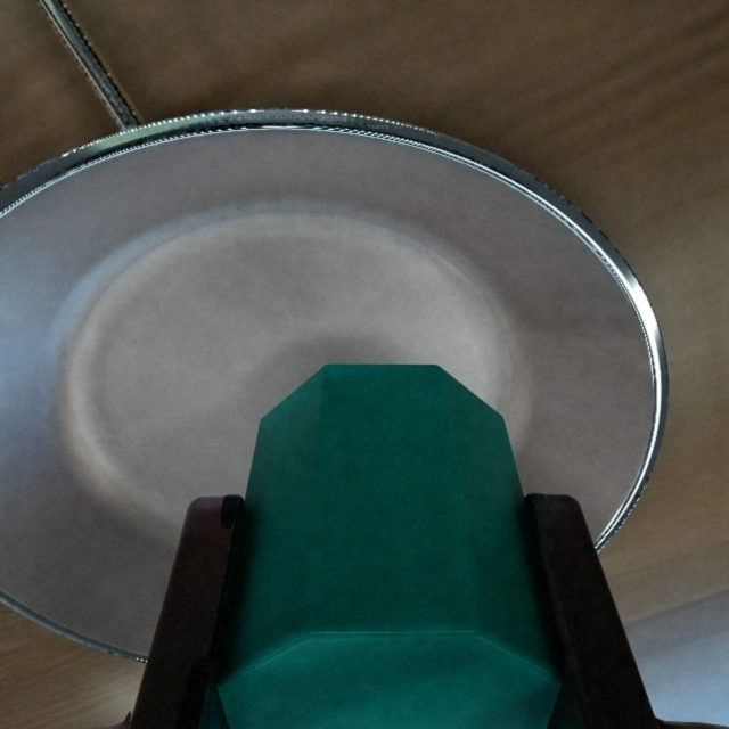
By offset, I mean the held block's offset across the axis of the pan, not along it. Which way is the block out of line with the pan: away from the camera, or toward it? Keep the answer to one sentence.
It is out of line toward the camera.

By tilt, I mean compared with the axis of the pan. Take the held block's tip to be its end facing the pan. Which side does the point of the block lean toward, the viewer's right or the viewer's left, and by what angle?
The viewer's right, 4.9°

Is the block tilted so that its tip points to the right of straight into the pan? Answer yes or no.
yes

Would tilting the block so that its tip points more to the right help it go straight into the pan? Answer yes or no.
no

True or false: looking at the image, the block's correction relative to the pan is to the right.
False
